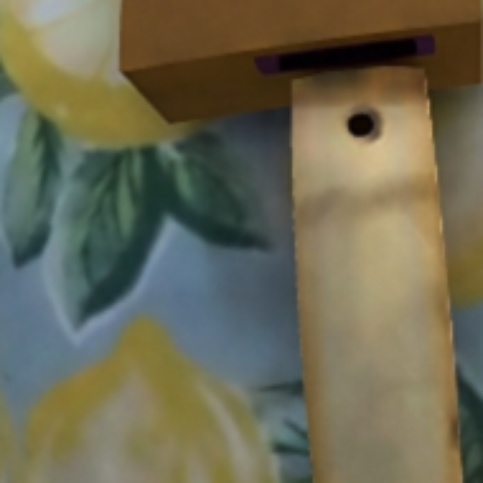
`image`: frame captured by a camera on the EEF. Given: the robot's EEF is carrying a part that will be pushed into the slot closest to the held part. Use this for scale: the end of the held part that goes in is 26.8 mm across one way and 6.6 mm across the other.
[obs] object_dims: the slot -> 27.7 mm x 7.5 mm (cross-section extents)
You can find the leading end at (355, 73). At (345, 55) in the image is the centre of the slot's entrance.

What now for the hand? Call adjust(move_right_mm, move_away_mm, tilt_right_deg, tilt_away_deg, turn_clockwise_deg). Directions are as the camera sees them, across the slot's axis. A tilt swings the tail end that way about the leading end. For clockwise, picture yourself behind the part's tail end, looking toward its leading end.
adjust(-1.7, -5.9, 0, 4, -3)
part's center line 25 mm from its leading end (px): (364, 190)
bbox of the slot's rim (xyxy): [272, 38, 417, 70]
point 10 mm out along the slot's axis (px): (348, 102)
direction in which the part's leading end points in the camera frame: [-0.10, -0.97, 0.22]
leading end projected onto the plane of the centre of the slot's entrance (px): (354, 67)
